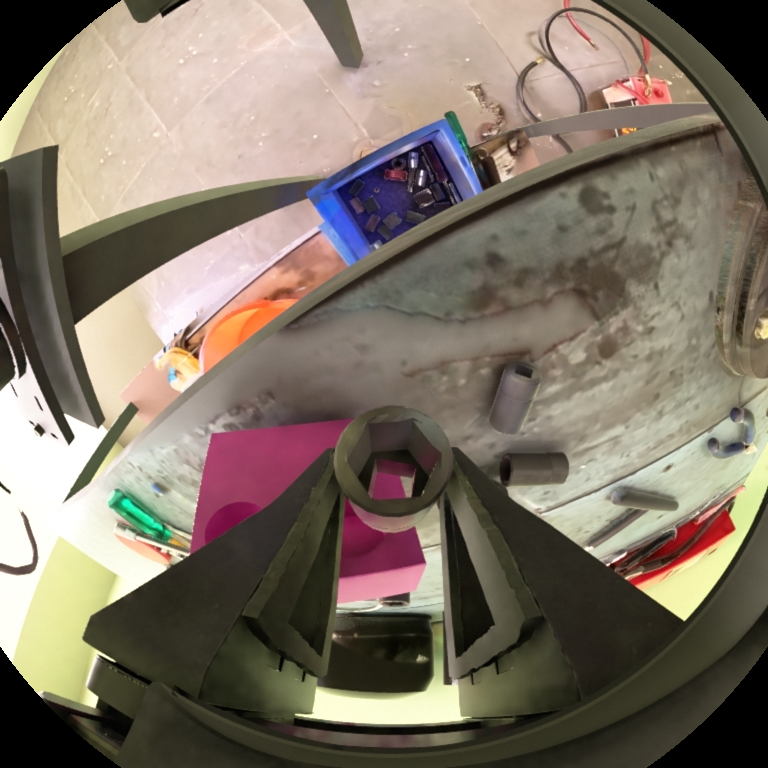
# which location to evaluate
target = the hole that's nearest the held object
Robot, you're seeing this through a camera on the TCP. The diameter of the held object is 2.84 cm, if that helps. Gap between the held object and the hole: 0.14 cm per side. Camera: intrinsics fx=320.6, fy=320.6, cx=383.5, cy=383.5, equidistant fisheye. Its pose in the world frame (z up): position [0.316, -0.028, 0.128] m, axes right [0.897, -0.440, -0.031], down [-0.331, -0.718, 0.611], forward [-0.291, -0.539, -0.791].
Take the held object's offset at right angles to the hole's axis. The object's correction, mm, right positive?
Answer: -16.3 mm
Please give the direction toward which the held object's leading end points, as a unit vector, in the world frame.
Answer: [-0.41, -0.84, -0.35]
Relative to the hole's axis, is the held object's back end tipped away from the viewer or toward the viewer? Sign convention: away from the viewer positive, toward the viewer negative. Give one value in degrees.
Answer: -20
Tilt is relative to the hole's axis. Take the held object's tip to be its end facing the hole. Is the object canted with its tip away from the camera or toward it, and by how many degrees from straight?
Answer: Tip away from the camera, 20°
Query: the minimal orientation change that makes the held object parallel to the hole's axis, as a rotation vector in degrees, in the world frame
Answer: [-18, 9, -1]
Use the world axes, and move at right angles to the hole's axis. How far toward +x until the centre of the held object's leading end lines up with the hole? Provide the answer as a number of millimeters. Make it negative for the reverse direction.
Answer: -14.5
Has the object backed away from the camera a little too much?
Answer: No
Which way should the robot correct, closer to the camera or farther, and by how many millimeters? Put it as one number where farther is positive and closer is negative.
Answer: +1.7 mm
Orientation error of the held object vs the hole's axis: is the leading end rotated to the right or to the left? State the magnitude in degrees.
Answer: 3 degrees right
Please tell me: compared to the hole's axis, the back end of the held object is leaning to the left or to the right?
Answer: Left
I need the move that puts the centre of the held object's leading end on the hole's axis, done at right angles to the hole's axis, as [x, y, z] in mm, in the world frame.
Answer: [-14.5, 7.5, -0.3]
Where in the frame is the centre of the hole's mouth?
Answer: (349, 522)
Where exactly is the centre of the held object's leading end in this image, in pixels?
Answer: (391, 492)
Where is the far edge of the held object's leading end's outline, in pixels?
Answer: (388, 453)
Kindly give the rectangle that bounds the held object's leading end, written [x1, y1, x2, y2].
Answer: [350, 453, 432, 532]
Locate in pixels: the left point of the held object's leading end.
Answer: (350, 493)
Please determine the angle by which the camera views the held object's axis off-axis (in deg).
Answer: 13
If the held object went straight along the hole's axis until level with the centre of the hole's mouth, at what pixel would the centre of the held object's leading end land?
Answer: (389, 525)
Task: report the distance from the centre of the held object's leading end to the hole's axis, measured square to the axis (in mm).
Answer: 16.4
